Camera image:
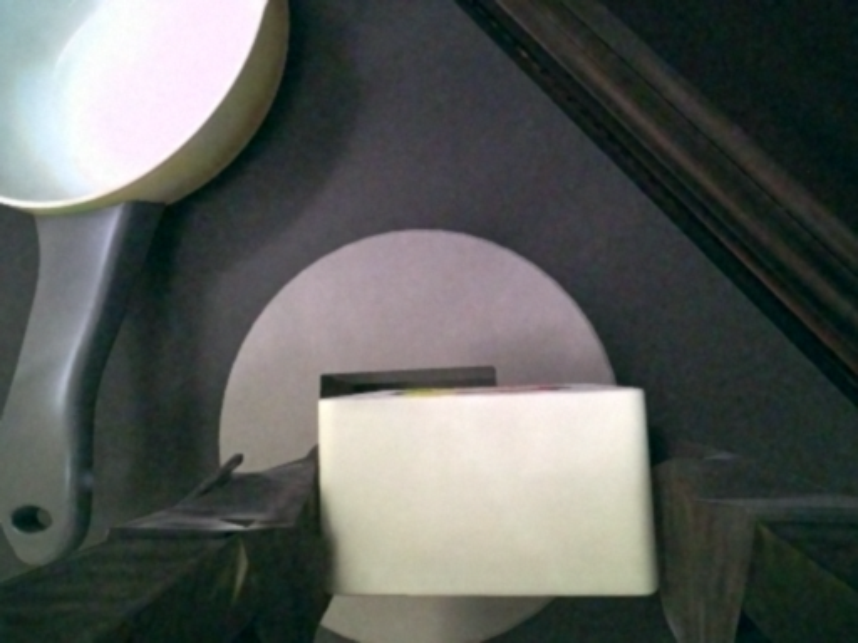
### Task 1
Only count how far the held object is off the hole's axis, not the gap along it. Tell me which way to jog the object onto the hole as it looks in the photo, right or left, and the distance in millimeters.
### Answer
Left, 18 millimeters
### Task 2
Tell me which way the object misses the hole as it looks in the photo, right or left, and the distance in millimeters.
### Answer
Right, 18 millimeters
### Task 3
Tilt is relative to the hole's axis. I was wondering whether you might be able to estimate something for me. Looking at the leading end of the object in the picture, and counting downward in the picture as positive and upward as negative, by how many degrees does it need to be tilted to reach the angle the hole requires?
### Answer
+7°
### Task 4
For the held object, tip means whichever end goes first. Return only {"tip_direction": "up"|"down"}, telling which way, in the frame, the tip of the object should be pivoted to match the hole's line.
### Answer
{"tip_direction": "down"}
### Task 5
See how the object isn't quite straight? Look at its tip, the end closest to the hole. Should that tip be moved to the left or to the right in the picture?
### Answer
Right
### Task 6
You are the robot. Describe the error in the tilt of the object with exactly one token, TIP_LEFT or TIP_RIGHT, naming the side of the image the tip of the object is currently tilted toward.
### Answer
TIP_LEFT
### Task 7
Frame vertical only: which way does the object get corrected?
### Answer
Toward the top
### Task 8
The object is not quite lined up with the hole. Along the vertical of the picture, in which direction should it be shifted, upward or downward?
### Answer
Upward
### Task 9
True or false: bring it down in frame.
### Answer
False
